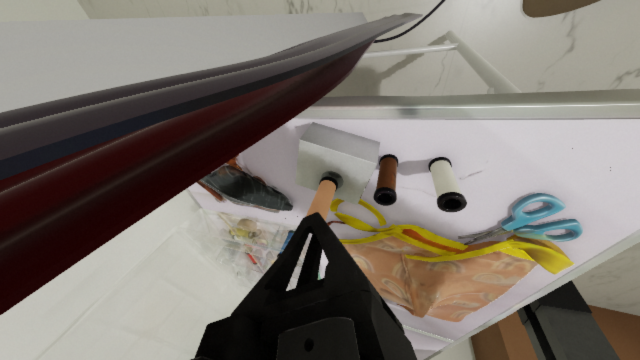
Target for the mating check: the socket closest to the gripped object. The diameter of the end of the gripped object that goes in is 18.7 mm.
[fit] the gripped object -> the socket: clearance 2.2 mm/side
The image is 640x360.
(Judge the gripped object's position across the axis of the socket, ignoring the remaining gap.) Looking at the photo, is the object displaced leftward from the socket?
Yes

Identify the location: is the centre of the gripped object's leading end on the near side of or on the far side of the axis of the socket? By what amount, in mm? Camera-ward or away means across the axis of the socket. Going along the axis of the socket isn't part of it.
4.7 mm to the far side
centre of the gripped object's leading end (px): (329, 183)
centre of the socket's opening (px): (332, 180)
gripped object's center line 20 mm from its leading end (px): (323, 197)
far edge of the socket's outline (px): (329, 188)
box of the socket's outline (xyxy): [320, 171, 343, 189]
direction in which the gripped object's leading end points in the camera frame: [0.28, -0.64, 0.71]
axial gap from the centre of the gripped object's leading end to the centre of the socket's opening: 0.4 mm
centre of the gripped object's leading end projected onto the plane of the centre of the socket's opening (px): (329, 182)
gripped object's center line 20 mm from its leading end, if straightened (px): (323, 197)
